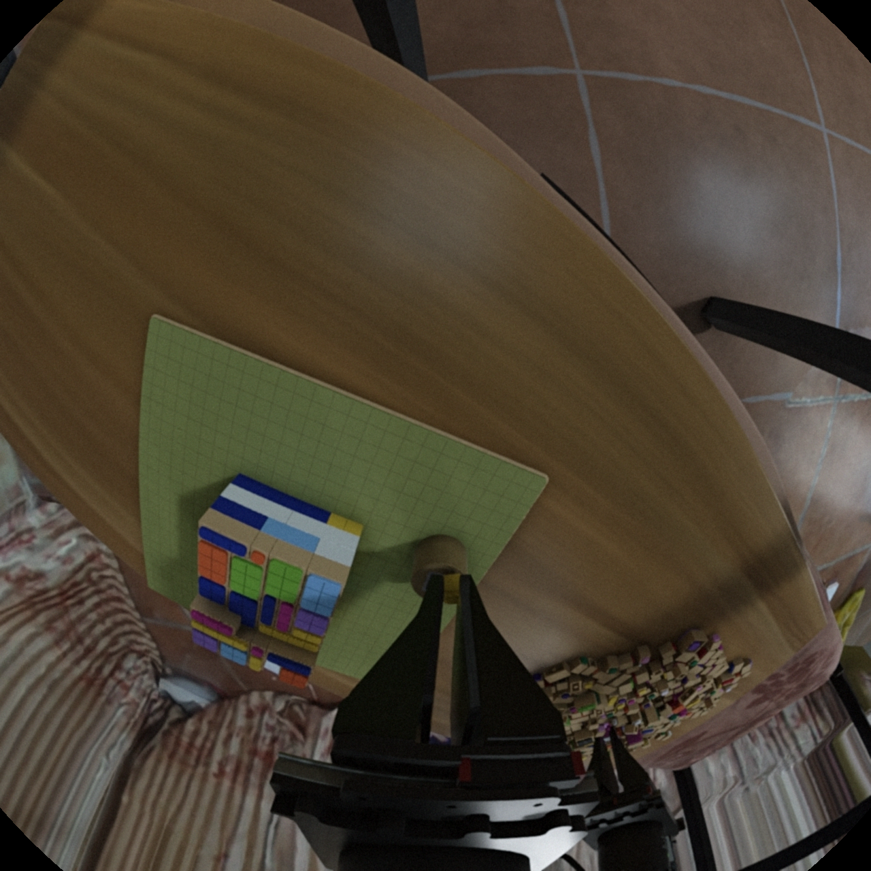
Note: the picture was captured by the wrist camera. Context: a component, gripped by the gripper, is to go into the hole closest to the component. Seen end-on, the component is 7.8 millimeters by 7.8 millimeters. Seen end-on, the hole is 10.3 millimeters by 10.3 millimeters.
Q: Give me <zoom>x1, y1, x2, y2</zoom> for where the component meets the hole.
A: <zoom>390, 530, 500, 640</zoom>
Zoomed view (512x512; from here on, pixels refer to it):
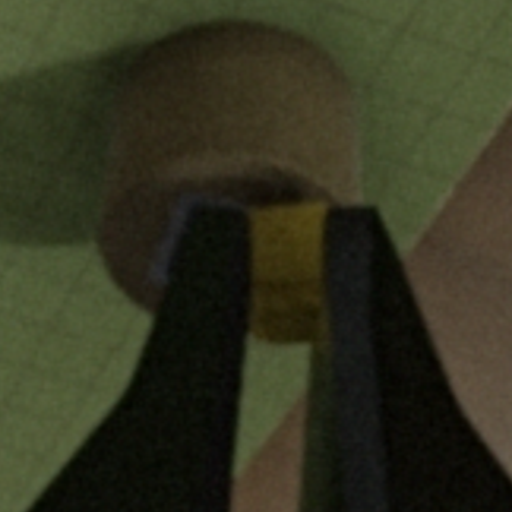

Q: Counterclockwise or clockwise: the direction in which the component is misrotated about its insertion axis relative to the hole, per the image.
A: counterclockwise

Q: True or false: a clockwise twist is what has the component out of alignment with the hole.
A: False

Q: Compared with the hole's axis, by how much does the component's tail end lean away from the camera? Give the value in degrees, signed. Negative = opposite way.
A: 0

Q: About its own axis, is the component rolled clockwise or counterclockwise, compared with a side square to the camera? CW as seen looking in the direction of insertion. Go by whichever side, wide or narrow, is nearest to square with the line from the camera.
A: counterclockwise

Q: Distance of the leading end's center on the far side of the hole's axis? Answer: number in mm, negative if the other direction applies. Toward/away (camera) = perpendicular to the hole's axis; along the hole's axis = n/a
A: -4.6

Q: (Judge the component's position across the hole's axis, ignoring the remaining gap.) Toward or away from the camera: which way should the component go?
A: Away from the camera
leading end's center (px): [292, 235]
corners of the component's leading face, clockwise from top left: [243, 210], [328, 201], [340, 259], [257, 268]
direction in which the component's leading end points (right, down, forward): [0.05, -0.41, 0.91]
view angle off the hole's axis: 46 degrees
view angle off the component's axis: 45 degrees
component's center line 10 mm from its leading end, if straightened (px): [291, 314]
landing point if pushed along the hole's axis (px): [292, 219]
